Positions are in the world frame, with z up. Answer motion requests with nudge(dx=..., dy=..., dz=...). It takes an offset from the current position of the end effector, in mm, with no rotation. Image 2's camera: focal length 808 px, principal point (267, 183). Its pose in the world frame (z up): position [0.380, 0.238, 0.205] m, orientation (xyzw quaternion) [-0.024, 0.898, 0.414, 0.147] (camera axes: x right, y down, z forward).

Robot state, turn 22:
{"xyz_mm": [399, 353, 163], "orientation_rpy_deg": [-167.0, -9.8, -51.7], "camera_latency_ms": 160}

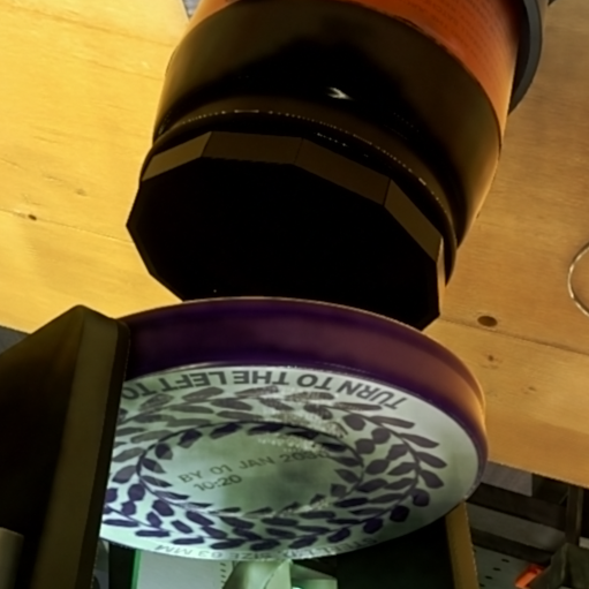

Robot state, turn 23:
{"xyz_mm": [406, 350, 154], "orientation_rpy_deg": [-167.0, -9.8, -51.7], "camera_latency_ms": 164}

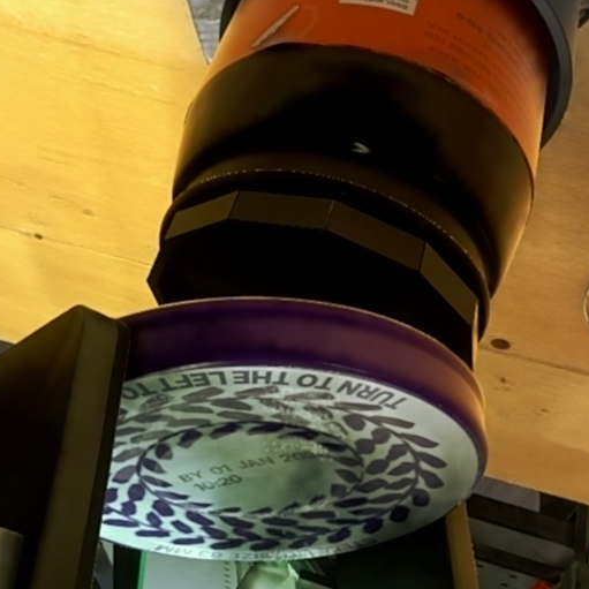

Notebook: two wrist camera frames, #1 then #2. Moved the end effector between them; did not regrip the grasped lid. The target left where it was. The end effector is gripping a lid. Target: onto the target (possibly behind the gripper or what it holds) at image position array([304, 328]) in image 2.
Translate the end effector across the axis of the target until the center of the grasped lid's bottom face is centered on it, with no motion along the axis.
nudge(dx=-1, dy=12, dz=0)

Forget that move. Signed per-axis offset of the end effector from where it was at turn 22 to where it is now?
[7, -3, -9]

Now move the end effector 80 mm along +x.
nudge(dx=80, dy=0, dz=0)
